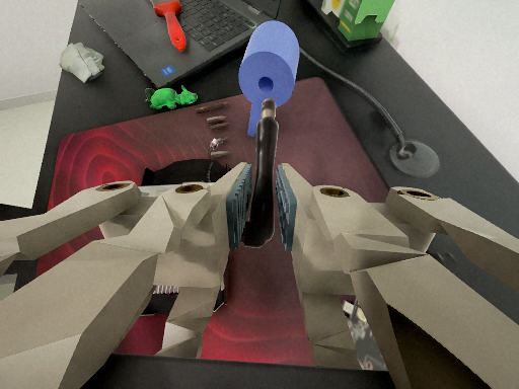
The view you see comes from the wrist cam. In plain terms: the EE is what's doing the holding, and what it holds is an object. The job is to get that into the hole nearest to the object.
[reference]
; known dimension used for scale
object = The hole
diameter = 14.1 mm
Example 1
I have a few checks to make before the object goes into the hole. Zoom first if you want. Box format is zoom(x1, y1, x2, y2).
zoom(220, 10, 340, 130)
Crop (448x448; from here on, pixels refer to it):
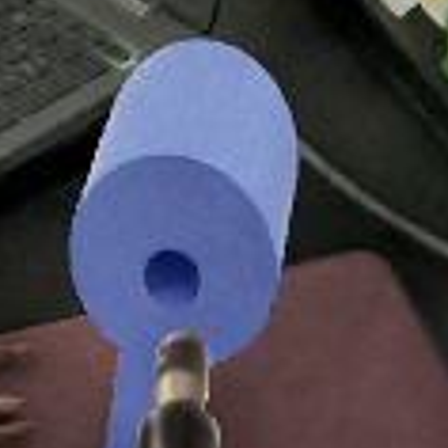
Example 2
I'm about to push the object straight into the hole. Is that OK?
Not yet. Tilt the object's back end 6° to the left and 3° away from the viewer, pivoting on its leading end. Shift the object 6.4 mm to the left and 10.0 mm away from the viewer. Then guide it straight in.
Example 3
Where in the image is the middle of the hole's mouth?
x=171, y=279
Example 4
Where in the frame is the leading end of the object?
x=183, y=349
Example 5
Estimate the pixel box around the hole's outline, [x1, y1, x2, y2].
[143, 248, 200, 307]
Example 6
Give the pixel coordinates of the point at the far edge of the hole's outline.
x=165, y=306
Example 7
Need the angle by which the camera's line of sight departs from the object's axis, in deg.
39°
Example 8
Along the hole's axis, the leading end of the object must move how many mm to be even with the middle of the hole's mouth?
32.3 mm
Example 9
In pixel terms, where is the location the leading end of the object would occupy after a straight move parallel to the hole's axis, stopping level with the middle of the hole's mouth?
x=207, y=246
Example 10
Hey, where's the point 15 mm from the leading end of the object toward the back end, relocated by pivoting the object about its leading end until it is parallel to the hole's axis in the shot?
x=170, y=404
